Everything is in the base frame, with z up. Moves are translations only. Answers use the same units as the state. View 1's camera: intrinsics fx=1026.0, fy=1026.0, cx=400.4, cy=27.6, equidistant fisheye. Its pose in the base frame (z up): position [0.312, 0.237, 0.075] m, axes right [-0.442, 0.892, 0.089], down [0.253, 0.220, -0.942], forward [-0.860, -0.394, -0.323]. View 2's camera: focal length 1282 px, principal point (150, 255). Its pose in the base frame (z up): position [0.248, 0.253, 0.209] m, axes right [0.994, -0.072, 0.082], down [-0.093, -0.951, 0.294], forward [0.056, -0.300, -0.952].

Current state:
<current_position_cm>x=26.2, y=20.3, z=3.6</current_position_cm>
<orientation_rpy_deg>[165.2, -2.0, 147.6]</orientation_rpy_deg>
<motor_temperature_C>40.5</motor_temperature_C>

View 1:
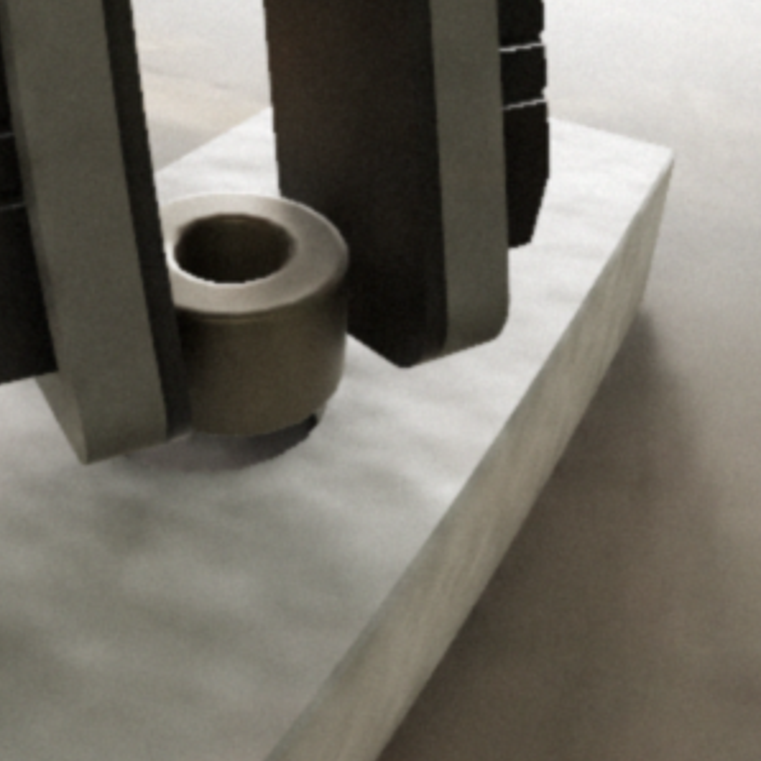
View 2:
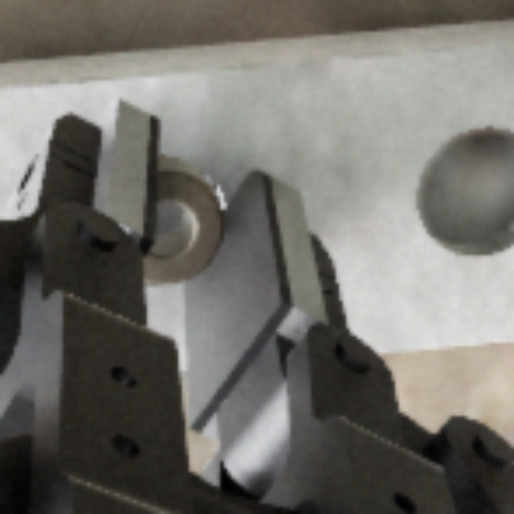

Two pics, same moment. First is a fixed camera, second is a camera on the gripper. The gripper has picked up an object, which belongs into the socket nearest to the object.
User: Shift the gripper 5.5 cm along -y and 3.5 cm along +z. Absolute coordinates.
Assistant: x=26.2, y=14.8, z=7.1
